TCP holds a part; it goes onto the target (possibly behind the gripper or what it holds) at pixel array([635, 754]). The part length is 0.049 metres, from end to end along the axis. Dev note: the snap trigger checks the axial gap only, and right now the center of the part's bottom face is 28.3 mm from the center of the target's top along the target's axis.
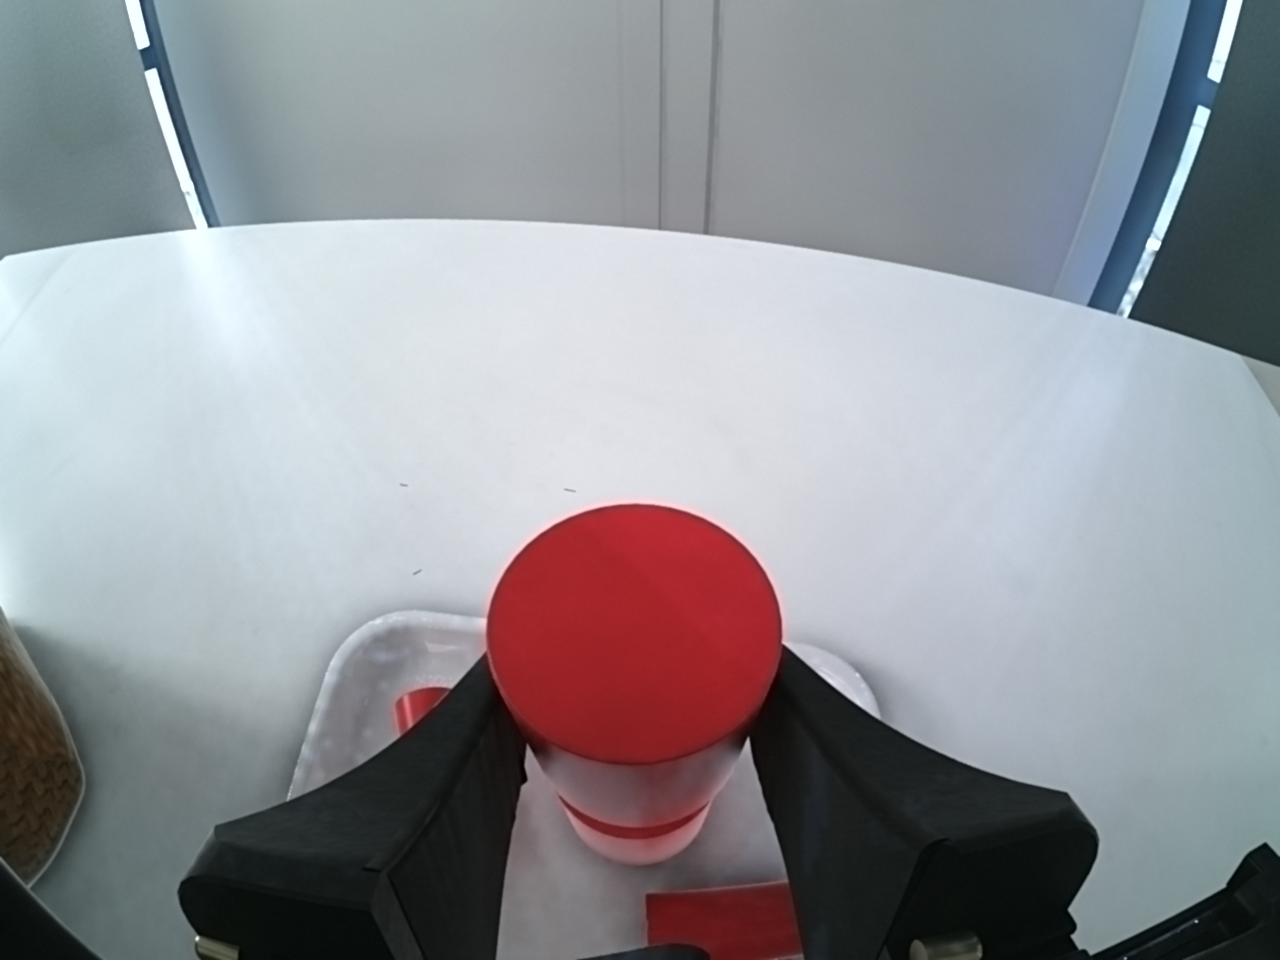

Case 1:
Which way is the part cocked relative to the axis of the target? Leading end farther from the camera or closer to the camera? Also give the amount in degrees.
Farther, 1°
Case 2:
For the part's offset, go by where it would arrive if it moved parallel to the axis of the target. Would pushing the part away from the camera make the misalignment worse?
No
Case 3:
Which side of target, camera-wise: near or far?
Near.
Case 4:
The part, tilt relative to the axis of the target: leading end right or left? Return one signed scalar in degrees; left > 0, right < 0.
0
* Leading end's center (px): (637, 726)
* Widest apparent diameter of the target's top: 176 px
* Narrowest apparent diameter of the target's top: 162 px
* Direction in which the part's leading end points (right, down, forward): [0.01, 0.65, 0.76]
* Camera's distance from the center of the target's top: 17.1 cm
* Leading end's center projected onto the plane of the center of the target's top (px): (638, 763)
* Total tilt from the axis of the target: 1°
